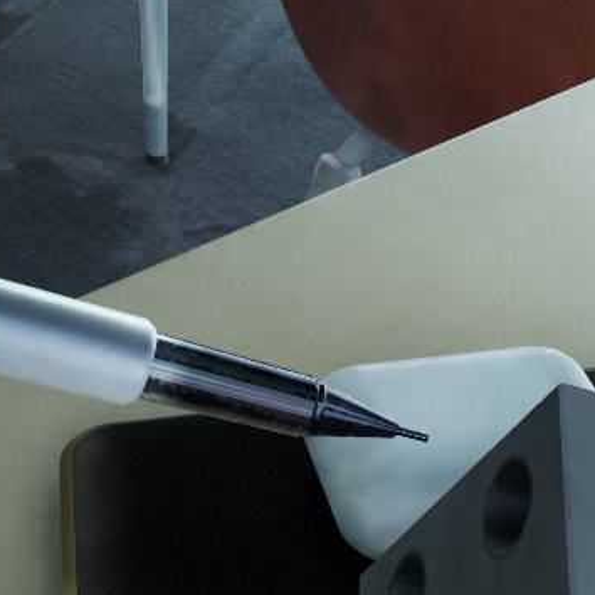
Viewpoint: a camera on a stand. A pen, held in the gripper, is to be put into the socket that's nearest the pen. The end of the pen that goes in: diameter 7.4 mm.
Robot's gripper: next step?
Move the pen 6 mm toward the bottom of the picture and 7 mm toward the viewer. Then push it straight in.
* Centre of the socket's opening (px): [507, 506]
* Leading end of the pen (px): [427, 438]
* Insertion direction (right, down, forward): [0.85, 0.25, 0.47]
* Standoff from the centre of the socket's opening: 9 mm
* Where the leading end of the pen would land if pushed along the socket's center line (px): [494, 453]
